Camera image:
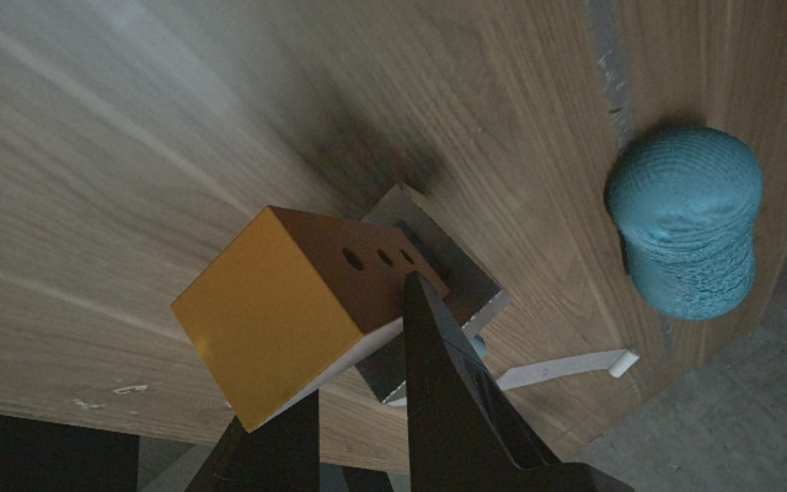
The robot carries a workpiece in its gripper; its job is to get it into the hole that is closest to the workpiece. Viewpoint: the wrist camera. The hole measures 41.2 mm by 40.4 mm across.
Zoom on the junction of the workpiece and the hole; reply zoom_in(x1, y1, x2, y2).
zoom_in(150, 90, 500, 440)
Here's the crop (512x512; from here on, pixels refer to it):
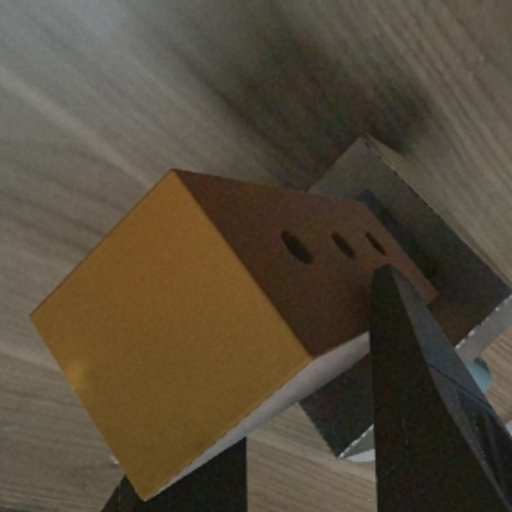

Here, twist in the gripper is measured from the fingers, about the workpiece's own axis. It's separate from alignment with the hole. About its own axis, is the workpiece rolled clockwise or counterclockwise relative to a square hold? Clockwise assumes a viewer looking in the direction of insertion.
Counterclockwise

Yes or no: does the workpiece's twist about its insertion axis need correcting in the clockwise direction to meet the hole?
No

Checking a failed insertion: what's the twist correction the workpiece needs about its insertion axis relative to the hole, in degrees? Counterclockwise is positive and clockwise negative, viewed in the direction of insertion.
5.1°

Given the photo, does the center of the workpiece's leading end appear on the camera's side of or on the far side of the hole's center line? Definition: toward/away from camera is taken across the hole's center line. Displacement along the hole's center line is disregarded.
Camera's side

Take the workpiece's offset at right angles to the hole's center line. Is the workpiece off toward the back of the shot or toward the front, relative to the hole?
Toward the front

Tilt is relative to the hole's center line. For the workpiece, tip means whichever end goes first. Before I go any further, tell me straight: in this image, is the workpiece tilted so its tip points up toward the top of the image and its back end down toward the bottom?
Yes

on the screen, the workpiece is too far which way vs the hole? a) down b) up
a

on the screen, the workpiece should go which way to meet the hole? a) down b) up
b

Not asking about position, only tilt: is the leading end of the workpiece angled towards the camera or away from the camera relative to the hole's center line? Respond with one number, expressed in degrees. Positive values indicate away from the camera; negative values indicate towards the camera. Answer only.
8.3

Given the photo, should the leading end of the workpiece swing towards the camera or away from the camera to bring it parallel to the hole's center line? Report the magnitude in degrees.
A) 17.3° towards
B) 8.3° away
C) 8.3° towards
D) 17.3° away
C
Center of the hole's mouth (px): (360, 267)
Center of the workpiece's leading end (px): (356, 285)
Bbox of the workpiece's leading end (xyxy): [279, 201, 439, 369]
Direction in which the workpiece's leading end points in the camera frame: [0.32, 0.01, 0.95]
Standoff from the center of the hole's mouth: 7 mm
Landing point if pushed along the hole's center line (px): (363, 288)
